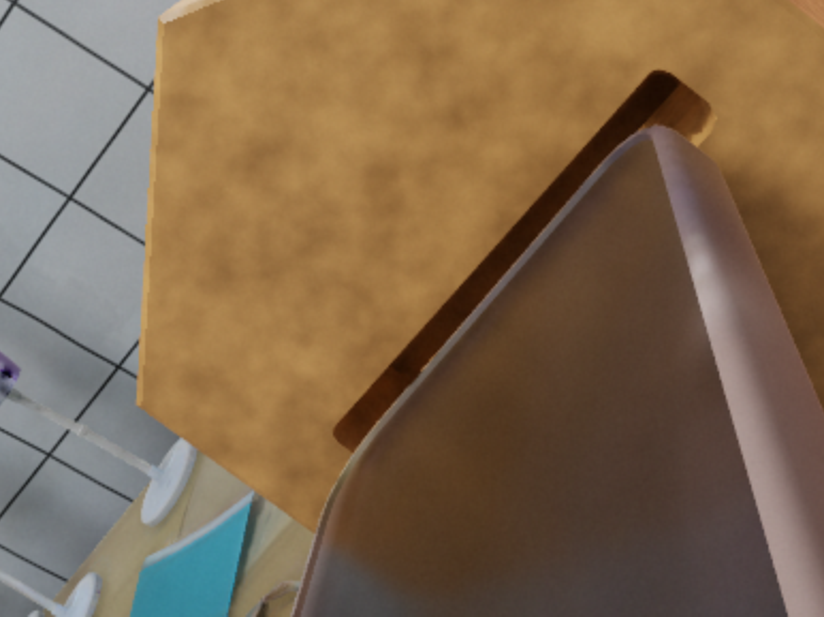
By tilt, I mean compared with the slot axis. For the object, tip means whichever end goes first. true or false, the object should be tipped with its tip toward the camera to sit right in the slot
true

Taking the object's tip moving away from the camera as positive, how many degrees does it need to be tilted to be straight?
-2.0°

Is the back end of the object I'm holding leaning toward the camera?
Yes.

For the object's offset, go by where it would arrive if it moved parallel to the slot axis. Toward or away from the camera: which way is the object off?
Away from the camera

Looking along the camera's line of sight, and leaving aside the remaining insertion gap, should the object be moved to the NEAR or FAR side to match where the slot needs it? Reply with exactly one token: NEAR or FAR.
NEAR

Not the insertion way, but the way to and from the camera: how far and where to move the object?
3.8 mm closer to the camera
